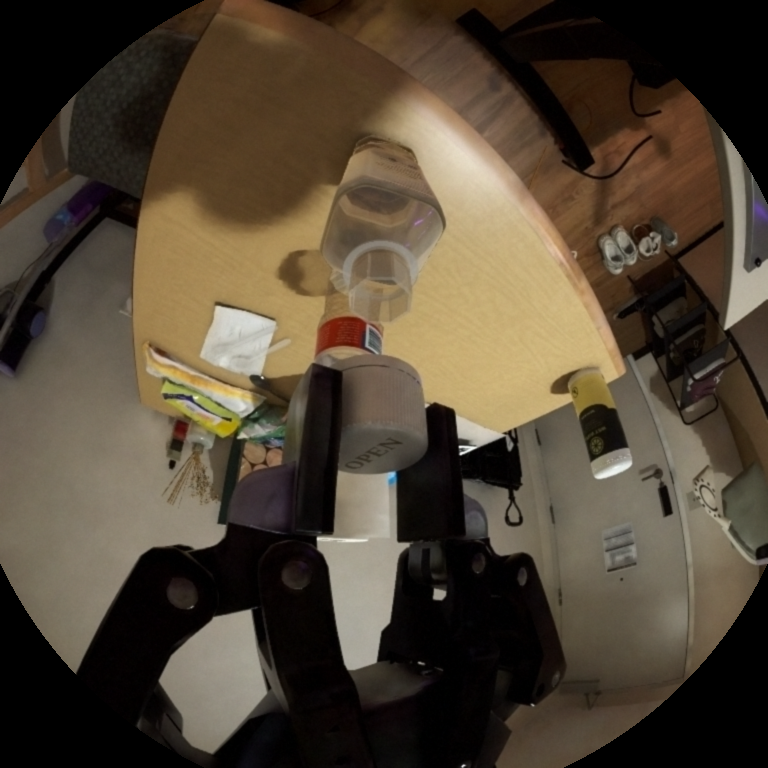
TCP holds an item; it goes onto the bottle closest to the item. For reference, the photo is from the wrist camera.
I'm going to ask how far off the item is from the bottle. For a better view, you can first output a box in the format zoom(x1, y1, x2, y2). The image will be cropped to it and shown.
zoom(170, 210, 440, 480)
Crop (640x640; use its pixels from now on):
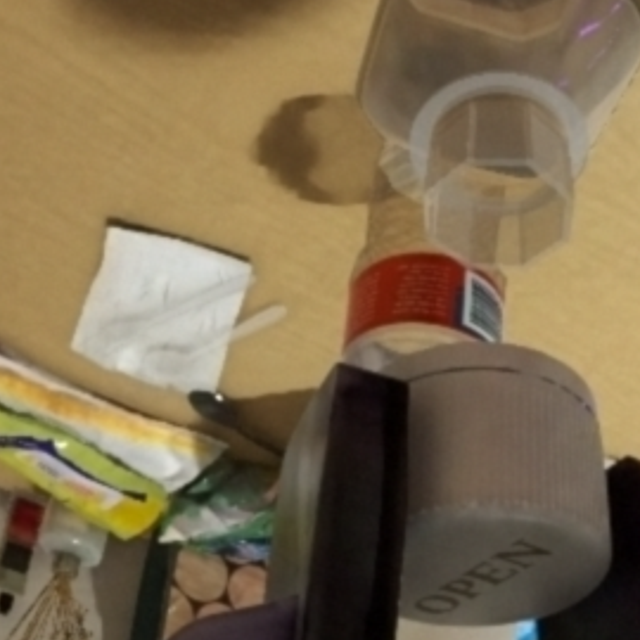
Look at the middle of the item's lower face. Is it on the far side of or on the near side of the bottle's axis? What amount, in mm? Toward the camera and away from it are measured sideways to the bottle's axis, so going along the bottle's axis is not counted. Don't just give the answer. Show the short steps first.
Leading end at (473, 427), bottle at (499, 218)
Gap along the axis ≈ 40.4 mm
Pushed straight on, it lands at (479, 215)
Its miss has a component of 2.5 px to the near side
Scale that way ≈ 4.63 px/mm
Offset = 2.5 / 4.63 = 0.5 mm
Final answer: Near side, 0.5 mm
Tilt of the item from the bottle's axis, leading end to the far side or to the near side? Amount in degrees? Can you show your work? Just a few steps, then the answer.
Leading end at (473, 427)
20 mm back along its center line: (478, 571)
If it were straight, that would be at (470, 578)
The difference has a component of 6.0 px to the near side
At about 3.05 px/mm, that's 6.0 / 3.05 = 2.0 mm
Its back end leans asin(2.0 / 20) = 6° that way, so its leading end points to the far side
Final answer: Far side, 6°
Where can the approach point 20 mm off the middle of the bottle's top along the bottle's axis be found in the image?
(499, 308)
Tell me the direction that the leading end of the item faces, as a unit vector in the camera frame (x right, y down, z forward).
[-0.06, -0.78, 0.63]
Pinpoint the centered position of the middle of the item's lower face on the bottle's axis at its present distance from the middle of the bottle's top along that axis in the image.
(499, 429)
